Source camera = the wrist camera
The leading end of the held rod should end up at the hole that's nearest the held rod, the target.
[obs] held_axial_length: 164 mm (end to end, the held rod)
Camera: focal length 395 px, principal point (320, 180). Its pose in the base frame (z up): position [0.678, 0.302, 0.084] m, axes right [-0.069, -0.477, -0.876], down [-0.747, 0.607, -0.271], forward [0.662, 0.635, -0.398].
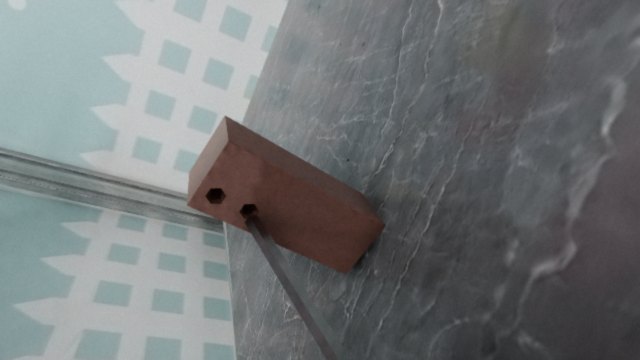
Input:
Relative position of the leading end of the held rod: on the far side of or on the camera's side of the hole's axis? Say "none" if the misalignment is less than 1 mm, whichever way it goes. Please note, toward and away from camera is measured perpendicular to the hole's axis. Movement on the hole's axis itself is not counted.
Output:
Far side
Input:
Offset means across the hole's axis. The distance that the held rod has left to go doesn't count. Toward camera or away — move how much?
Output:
2 mm toward the camera.
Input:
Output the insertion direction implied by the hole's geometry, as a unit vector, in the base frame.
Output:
[0.92, 0.39, 0.00]
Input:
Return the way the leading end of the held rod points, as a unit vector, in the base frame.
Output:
[0.87, 0.43, 0.23]
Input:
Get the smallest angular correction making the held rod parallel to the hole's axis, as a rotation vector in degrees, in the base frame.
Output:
[-5, 12, -3]
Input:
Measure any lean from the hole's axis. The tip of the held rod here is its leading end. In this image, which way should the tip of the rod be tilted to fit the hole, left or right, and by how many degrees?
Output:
Right, 13 degrees
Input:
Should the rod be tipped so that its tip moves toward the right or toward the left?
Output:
Its tip should move toward the right.
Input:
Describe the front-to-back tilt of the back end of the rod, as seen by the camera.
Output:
Leaning away from the camera
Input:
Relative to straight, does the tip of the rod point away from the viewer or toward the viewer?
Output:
toward
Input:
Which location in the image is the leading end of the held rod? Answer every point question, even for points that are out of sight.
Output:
(252, 221)
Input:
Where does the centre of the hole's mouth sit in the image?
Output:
(249, 211)
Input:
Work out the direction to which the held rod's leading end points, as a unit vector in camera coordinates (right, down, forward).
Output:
[-0.47, -0.46, 0.76]
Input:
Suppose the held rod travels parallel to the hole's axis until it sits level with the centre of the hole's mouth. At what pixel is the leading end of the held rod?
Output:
(251, 217)
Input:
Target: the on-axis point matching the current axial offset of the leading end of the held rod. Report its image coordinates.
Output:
(250, 215)
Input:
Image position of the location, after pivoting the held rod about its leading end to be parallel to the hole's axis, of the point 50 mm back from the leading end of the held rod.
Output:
(276, 344)
